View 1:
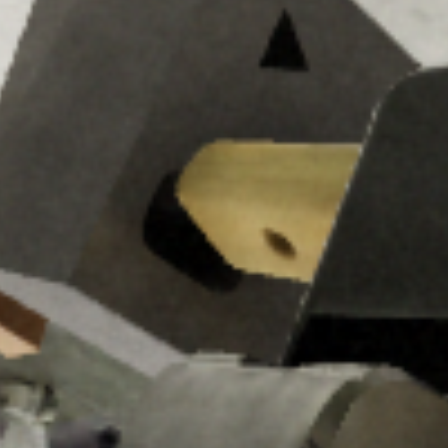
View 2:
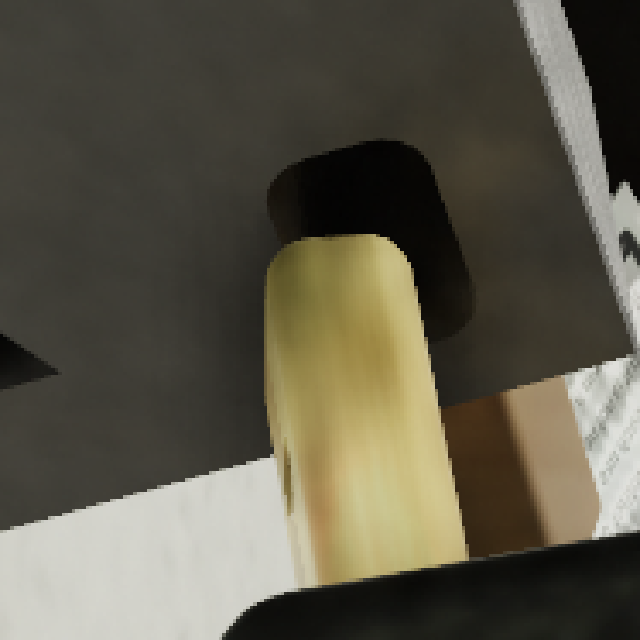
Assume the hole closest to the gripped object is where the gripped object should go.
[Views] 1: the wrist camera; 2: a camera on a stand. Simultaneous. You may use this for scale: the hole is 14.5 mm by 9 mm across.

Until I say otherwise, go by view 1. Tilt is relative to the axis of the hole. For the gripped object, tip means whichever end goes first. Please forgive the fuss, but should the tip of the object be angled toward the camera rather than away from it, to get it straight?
Yes
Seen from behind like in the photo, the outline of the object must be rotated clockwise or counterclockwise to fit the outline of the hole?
counterclockwise
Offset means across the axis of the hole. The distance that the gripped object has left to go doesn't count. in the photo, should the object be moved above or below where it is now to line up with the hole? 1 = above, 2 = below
2
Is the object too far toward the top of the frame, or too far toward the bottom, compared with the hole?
Too far toward the top
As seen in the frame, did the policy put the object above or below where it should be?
Above
